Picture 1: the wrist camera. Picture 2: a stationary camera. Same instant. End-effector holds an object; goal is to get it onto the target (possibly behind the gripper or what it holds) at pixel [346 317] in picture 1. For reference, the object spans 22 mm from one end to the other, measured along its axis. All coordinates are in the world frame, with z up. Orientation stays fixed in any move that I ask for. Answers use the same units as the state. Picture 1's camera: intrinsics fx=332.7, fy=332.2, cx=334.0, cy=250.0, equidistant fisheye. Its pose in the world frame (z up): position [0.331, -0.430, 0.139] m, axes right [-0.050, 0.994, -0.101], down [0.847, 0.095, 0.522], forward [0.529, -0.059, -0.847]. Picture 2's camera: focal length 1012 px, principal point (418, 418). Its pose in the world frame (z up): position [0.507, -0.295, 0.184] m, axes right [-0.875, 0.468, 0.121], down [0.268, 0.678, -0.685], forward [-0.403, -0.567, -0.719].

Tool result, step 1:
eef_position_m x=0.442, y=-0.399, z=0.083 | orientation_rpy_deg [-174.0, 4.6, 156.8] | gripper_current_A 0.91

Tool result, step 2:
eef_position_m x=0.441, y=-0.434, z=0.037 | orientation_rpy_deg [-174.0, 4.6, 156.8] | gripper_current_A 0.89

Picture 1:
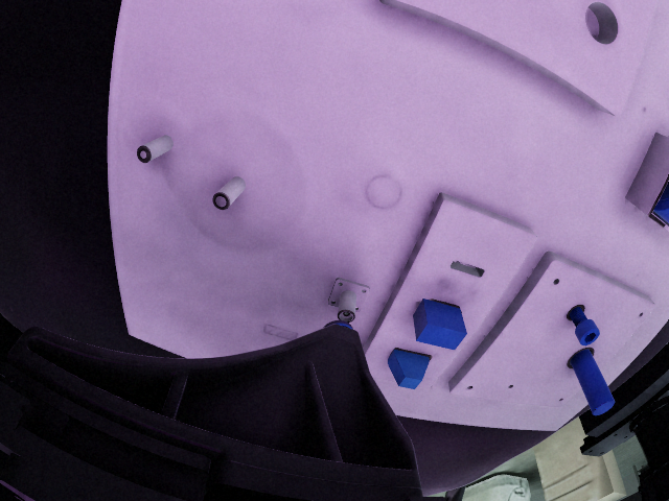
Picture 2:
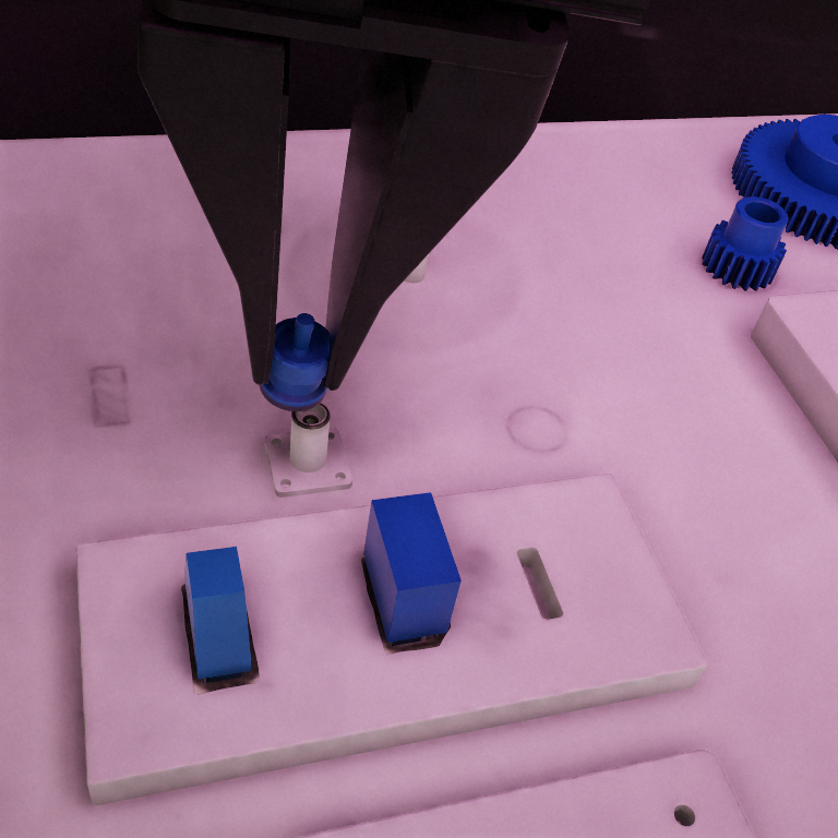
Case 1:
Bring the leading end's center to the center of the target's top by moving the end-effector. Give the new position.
x=0.438, y=-0.431, z=0.030
